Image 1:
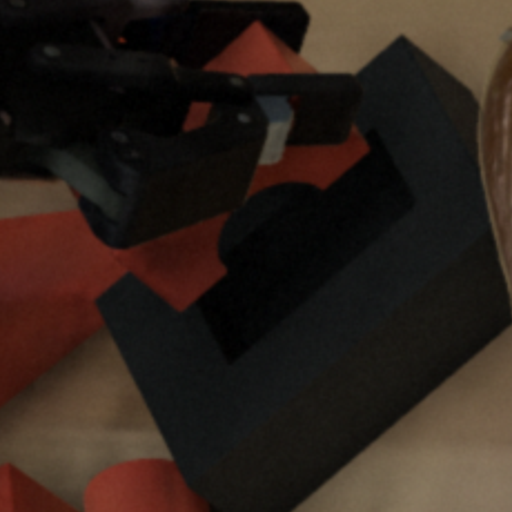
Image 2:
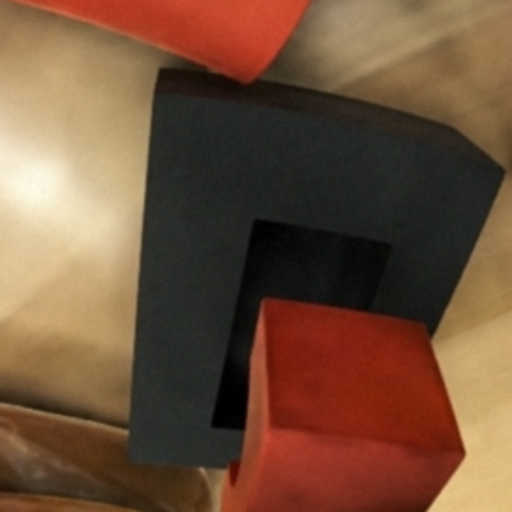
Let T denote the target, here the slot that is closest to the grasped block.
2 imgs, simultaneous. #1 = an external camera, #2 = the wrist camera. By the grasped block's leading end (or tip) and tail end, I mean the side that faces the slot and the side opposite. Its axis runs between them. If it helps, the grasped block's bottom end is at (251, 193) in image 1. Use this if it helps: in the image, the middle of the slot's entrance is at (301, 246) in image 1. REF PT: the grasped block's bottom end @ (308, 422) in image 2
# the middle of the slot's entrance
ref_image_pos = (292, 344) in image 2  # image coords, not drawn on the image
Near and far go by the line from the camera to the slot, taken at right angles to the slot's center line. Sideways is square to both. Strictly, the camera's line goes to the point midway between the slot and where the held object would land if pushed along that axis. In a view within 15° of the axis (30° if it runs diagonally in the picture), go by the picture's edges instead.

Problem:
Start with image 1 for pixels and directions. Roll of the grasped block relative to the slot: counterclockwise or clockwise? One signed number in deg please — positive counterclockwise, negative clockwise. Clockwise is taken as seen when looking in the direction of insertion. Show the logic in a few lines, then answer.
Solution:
Across its leading end, its midline runs from (156, 275) to (347, 111)
Matched to the slot, that would run from (154, 271) to (349, 115)
So it's rolled about 3° counterclockwise
So: +3
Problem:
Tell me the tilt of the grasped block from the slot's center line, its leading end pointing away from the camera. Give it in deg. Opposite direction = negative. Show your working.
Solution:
Leading end at (251, 193)
10 mm back along its center line: (233, 178)
If it were straight, that would be at (231, 178)
The difference has a component of 1.5 px toward the camera
At about 2.28 px/mm, that's 1.5 / 2.28 = 0.7 mm
Its tail end leans asin(0.7 / 10) = 4° that way, so its leading end points away from the camera
So: +4
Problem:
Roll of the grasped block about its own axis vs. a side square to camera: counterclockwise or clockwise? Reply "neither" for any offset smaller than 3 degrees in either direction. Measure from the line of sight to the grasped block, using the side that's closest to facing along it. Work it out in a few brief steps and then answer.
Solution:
Across its leading end, its midline runs from (156, 275) to (347, 111)
Square to the camera, that would run from (169, 290) to (334, 97)
So it's rolled about 12° clockwise
So: clockwise
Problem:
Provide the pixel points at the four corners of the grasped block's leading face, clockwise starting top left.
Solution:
(132, 236), (321, 74), (372, 150), (181, 314)
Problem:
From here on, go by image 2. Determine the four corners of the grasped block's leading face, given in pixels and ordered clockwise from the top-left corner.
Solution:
(262, 295), (424, 321), (335, 507), (221, 496)
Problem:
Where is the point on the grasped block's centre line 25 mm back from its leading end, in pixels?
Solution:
(315, 502)
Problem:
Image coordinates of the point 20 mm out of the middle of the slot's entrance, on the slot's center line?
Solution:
(302, 390)
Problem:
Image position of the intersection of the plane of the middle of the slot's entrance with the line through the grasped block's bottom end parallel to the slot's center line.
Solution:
(294, 353)
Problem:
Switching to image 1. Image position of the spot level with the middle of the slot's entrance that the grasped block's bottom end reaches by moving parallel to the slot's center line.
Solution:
(307, 237)
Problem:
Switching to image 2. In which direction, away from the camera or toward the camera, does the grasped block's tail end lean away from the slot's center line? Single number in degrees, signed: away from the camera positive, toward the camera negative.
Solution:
+2
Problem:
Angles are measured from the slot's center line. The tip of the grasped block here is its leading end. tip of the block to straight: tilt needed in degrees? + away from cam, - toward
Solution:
+2°
